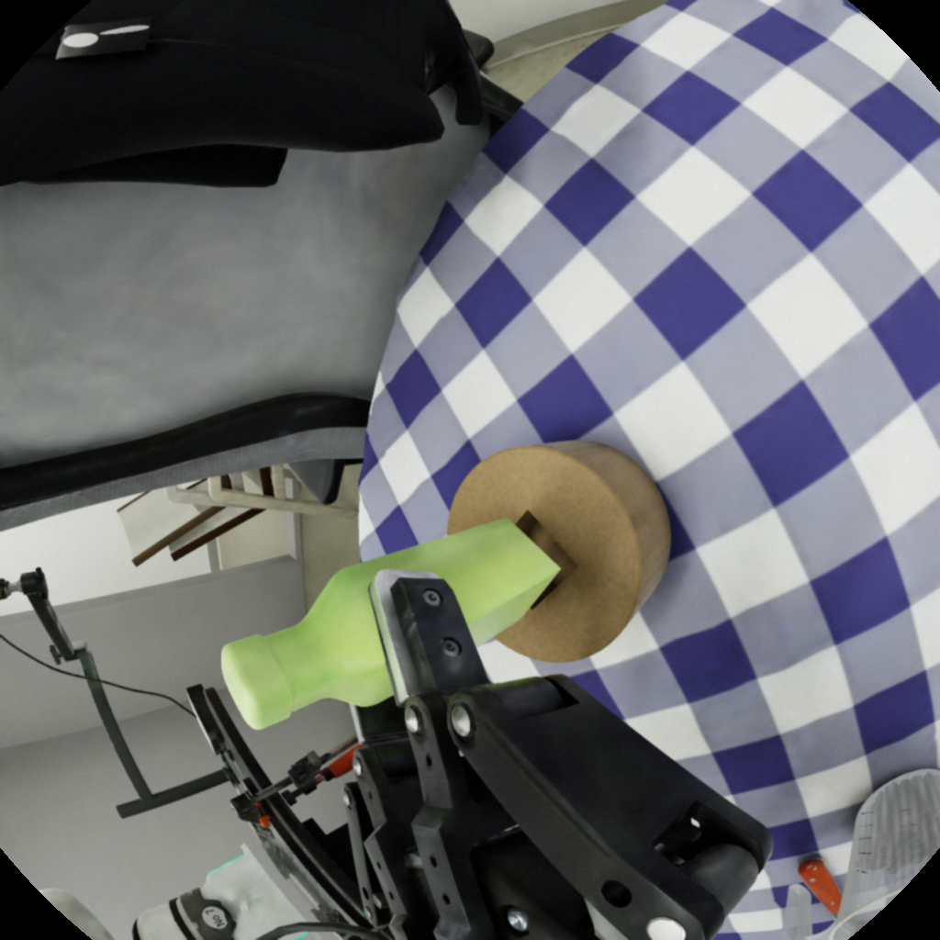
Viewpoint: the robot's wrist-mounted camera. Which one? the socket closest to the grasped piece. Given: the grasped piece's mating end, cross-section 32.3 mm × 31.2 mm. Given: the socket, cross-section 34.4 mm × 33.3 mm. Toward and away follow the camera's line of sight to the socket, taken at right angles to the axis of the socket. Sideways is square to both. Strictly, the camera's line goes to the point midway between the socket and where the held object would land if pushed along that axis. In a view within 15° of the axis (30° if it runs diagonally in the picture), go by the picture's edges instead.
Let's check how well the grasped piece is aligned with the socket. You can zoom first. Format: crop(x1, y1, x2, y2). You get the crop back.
crop(220, 320, 700, 800)
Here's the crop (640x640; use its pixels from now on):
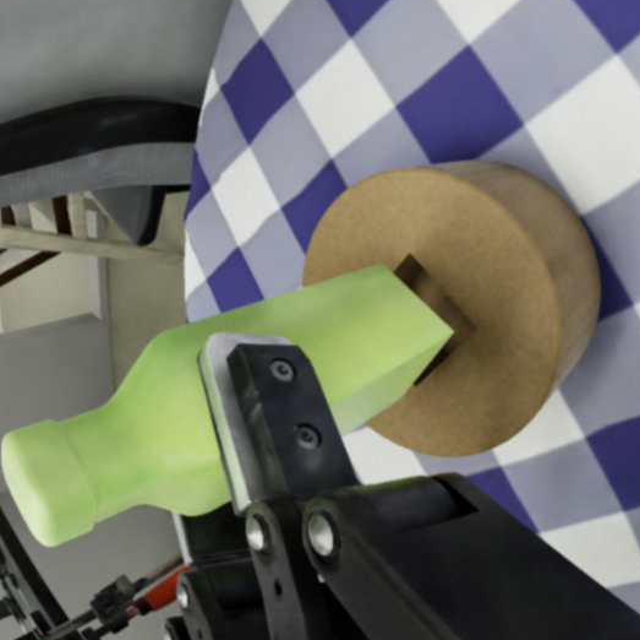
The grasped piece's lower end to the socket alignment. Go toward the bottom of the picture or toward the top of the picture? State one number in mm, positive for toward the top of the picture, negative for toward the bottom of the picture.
-0.2
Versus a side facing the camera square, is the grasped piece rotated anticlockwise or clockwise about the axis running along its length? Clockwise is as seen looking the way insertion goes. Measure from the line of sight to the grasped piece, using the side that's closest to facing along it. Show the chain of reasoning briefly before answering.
Across its leading end, its midline runs from (364, 298) to (429, 363)
Square to the camera, that would run from (373, 288) to (418, 372)
So it's rolled about 21° anticlockwise
Answer: anticlockwise
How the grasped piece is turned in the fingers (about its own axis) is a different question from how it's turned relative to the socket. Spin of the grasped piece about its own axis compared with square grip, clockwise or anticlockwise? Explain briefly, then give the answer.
Across its leading end, its midline runs from (364, 298) to (429, 363)
Square in the fingers, that would run from (365, 296) to (428, 365)
So it's rolled about 3° anticlockwise
Answer: anticlockwise
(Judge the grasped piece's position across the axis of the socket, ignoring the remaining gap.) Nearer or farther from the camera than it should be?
nearer
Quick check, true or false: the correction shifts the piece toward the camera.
False
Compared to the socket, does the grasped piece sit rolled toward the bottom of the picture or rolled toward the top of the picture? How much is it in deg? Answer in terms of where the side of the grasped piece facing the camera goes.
up, 6°
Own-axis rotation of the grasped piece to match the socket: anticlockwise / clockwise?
clockwise
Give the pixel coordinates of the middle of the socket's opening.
(413, 322)
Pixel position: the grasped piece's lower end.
(396, 330)
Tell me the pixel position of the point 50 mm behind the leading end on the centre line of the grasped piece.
(284, 387)
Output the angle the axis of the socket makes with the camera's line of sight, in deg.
37°
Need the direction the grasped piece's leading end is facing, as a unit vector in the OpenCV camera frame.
[0.64, -0.11, 0.76]
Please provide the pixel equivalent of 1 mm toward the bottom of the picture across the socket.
3.0
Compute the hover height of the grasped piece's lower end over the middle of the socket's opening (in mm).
13.2 mm
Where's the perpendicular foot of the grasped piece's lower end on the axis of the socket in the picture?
(391, 333)
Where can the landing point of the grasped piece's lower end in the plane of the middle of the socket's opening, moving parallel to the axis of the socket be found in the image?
(418, 318)
